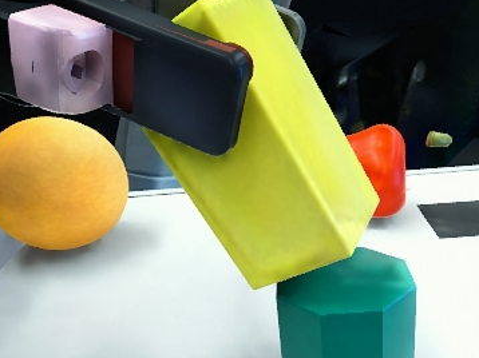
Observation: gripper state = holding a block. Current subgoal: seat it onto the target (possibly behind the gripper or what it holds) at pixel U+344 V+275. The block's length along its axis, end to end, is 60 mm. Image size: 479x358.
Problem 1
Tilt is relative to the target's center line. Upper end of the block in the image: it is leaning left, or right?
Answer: left
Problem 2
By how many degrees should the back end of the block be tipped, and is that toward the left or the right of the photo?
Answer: 27°, toward the right.
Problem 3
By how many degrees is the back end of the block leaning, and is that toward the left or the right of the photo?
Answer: 27°, toward the left.
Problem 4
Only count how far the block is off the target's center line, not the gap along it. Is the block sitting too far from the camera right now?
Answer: No
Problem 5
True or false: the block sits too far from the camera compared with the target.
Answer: False
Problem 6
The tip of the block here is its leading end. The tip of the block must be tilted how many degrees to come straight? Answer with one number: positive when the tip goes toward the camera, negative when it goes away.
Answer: -4°
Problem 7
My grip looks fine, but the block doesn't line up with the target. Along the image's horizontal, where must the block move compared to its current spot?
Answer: To the right of it.
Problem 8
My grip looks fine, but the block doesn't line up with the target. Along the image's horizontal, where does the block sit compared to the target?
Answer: To the left of it.
